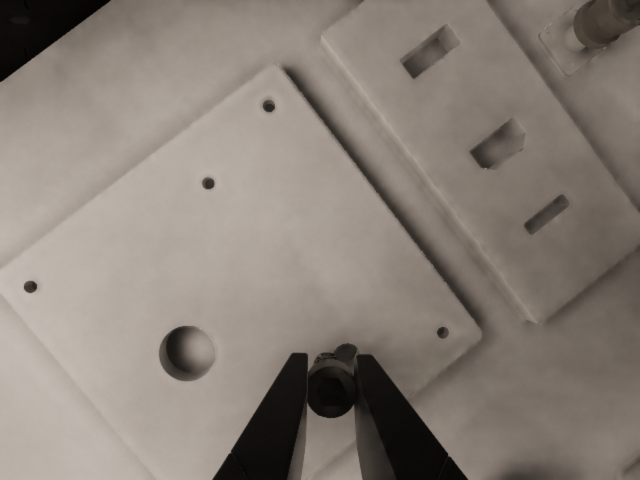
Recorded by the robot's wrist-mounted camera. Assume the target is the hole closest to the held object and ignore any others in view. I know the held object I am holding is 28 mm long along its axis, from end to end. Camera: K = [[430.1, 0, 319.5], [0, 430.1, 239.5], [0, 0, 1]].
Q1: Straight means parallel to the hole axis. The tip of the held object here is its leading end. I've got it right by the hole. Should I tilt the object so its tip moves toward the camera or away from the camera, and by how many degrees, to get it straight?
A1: Tip toward the camera, 5.0°
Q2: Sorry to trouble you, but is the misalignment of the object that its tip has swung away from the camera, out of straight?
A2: Yes
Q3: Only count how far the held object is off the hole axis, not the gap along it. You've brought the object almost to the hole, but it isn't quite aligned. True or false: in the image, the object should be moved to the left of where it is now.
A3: False
